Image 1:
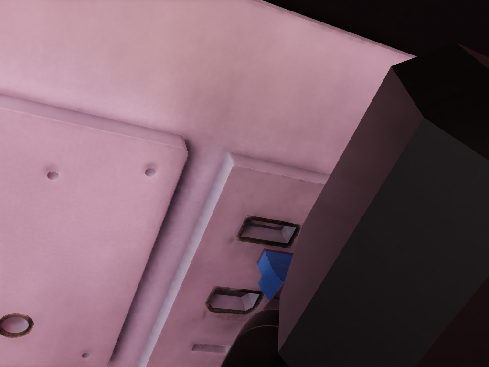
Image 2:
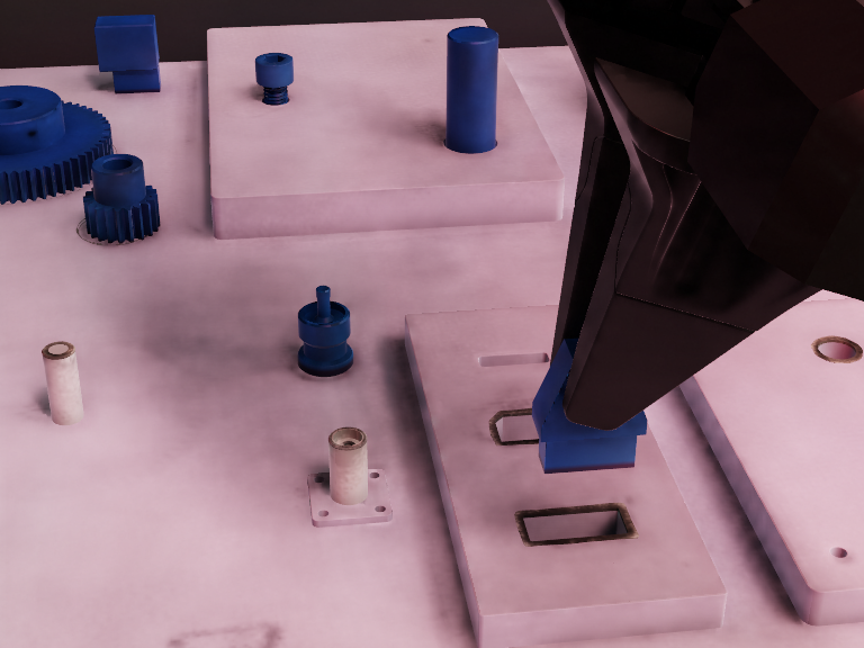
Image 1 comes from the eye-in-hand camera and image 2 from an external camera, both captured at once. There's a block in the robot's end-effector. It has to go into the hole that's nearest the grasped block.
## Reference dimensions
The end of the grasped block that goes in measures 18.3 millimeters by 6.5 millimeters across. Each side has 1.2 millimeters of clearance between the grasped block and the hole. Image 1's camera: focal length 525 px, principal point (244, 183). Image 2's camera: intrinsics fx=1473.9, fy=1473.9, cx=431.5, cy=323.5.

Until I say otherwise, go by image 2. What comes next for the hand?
Move the block 1.4 mm left and 1.6 mm farther from the camera. Then push it straight in.

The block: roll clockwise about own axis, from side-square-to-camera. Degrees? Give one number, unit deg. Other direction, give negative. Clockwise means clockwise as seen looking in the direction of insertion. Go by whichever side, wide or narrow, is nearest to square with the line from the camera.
-15
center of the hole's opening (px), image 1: (269, 232)
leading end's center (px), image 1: (283, 259)
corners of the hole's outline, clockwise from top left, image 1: (249, 219), (297, 227), (288, 244), (240, 237)
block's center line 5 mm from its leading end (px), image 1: (287, 269)
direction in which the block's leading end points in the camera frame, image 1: [-0.25, -0.56, 0.79]
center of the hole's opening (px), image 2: (575, 524)
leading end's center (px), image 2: (586, 461)
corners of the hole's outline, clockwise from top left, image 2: (521, 515), (618, 507), (629, 533), (529, 542)
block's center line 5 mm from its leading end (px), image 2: (587, 440)
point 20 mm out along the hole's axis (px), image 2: (580, 445)
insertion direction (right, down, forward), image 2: [0.00, 0.86, 0.51]
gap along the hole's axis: 17.4 mm
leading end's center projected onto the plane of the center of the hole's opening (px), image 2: (581, 529)
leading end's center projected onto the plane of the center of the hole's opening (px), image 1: (269, 228)
